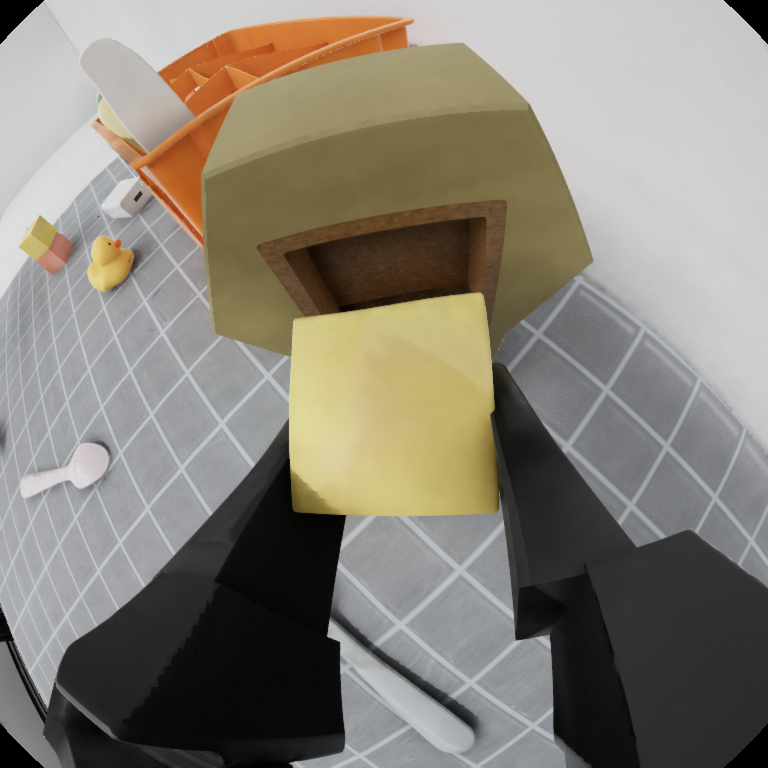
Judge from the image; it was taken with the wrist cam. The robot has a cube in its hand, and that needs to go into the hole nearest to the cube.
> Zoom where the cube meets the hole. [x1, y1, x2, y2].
[200, 150, 620, 570]
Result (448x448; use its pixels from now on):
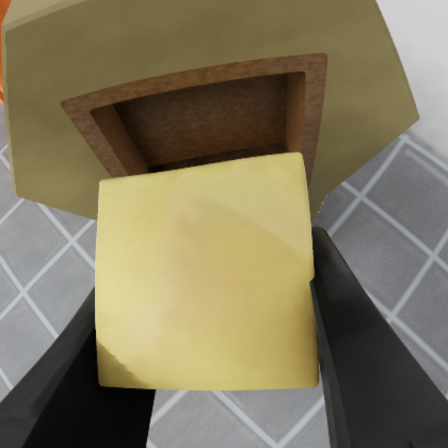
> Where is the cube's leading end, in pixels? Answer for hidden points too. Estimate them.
[219, 197]
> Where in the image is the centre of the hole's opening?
[213, 149]
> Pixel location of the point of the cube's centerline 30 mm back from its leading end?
[226, 350]
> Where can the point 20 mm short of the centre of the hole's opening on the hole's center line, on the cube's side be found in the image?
[228, 235]
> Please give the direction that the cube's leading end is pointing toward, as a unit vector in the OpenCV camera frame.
[-0.03, -0.98, 0.20]
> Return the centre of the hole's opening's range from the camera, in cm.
8.1 cm
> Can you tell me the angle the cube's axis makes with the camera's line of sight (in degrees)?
71°
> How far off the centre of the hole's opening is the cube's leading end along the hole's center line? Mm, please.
11.5 mm
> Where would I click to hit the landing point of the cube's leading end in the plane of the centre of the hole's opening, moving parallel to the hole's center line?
[211, 150]
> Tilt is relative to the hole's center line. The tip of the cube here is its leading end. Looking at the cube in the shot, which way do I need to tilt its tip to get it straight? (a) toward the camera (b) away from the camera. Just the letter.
b
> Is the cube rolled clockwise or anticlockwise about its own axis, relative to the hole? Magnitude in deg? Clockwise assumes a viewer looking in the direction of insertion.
Anticlockwise, 7°
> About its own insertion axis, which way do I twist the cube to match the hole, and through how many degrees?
Clockwise, through 7 degrees.
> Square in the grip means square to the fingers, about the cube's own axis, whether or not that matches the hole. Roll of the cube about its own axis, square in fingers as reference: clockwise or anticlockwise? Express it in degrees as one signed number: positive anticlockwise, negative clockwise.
0
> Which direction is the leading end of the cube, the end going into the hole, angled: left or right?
right
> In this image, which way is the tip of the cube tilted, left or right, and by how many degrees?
Right, 6 degrees
